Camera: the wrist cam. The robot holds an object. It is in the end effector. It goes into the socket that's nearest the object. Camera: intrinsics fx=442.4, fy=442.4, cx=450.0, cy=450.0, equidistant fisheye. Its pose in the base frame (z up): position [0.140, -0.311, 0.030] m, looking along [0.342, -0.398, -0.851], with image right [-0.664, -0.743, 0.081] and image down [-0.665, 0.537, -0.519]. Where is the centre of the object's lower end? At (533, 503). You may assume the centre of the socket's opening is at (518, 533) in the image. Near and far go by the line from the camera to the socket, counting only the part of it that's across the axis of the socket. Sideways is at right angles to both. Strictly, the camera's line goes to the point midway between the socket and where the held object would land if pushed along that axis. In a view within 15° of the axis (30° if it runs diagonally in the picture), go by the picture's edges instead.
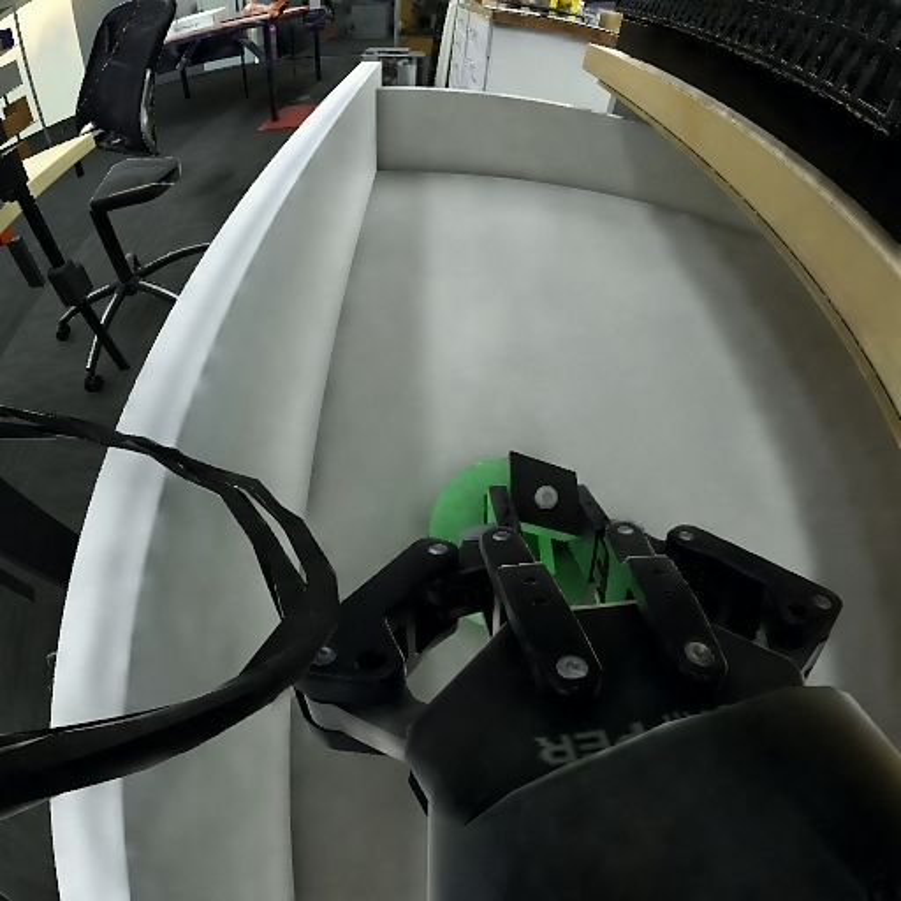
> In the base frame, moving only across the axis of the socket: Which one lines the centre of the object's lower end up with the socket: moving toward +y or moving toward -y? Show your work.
Move to the right ≈ 1.3 mm, along [-0.96, -0.26, 0.00]
Move away from the viewer ≈ -12.5 mm, along [0.26, -0.96, 0.00]
y: 1.3 × -0.26 + -12.5 × -0.96 = 11.7 mm
Answer: +y
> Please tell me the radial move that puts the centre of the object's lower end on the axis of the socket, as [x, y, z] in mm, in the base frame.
[-4.5, 11.7, 0.0]
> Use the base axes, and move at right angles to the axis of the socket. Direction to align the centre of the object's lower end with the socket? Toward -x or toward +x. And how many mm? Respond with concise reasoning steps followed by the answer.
Move to the right ≈ 1.3 mm, along [-0.96, -0.26, 0.00]
Move away from the viewer ≈ -12.5 mm, along [0.26, -0.96, 0.00]
x: 1.3 × -0.96 + -12.5 × 0.26 = -4.5 mm
Answer: 4.5 mm -x
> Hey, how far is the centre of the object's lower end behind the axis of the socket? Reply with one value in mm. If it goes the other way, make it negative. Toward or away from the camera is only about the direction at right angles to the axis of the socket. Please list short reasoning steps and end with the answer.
Bottom at (533, 503), socket at (518, 533)
Gap along the axis ≈ 4.9 mm
Pushed straight in, it lands at (530, 508)
Its miss has a component of 27.5 px away from the viewer
Scale that way ≈ 2.2 px/mm
Offset = 27.5 / 2.2 = 12.5 mm
Answer: 12.5
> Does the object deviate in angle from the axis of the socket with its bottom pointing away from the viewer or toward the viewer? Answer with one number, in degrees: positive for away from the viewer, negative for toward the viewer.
16
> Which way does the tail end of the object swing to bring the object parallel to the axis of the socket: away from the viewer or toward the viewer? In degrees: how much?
16 deg away
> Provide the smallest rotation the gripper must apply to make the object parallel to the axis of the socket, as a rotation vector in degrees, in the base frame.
[14, 9, 0]
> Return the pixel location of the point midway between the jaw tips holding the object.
(536, 508)
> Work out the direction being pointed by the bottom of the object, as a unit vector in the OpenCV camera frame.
[0.00, 0.26, 0.97]
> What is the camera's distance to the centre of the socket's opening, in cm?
17.9 cm
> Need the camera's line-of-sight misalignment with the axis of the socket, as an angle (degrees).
24
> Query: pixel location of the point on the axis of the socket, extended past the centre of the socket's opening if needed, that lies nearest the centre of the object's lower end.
(521, 529)
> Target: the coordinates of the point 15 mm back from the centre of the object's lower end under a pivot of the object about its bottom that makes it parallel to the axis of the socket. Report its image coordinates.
(543, 487)
